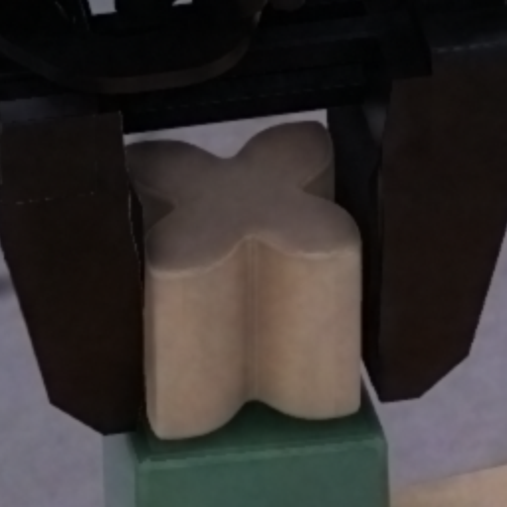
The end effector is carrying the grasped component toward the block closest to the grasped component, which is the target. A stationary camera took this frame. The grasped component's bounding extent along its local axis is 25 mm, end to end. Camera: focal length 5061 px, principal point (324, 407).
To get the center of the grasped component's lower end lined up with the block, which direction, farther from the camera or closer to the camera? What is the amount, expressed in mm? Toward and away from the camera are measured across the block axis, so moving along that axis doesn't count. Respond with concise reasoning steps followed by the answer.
Bottom at (241, 364), block at (239, 382)
Gap along the axis ≈ 2.4 mm
Pushed straight on, it lands at (241, 381)
Its miss has a component of 0.2 px farther from the camera
Scale that way ≈ 4.47 px/mm
Offset = 0.2 / 4.47 = 0.0 mm
=> 0.0 mm
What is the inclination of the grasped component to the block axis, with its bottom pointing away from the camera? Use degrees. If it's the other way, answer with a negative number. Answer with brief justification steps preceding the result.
Bottom at (241, 364)
20 mm back along its center line: (239, 228)
If it were straight, that would be at (237, 212)
The difference has a component of 14.3 px closer to the camera
At about 4.33 px/mm, that's 14.3 / 4.33 = 3.3 mm
Its top leans asin(3.3 / 20) = 9° that way, so its bottom points farther from the camera
=> +9
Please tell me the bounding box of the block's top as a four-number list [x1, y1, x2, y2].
[97, 307, 386, 460]
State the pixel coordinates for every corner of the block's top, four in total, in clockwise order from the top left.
(97, 333), (337, 307), (386, 432), (136, 460)
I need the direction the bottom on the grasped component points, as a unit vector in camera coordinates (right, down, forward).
[0.00, 0.76, 0.65]
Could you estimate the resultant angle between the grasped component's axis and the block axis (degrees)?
10
